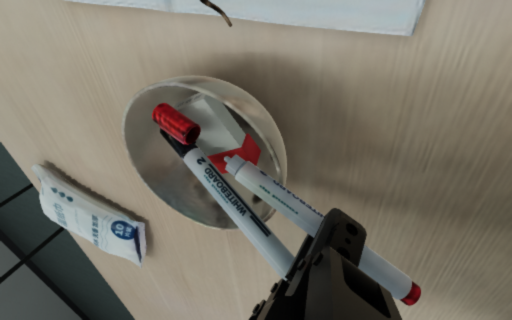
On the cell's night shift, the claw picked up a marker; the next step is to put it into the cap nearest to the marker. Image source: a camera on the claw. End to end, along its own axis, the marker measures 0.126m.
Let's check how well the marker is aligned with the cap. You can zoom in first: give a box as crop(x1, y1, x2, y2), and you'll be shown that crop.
crop(180, 90, 310, 220)
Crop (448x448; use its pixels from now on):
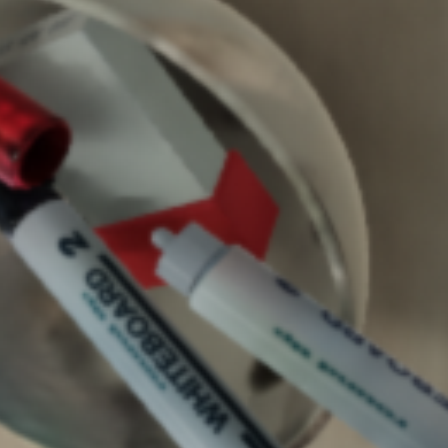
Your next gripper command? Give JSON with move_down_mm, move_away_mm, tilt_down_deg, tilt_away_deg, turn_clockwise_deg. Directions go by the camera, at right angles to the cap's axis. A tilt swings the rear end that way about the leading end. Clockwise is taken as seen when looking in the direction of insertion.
{"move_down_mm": -0.3, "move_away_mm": 0.6, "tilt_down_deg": -2, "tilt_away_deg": -7, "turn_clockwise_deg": 0}
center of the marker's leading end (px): (153, 232)
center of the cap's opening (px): (45, 155)
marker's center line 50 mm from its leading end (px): (388, 404)
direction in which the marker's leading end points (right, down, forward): [-0.80, -0.58, 0.17]
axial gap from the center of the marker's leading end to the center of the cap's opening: 27 mm
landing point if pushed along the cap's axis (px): (43, 155)
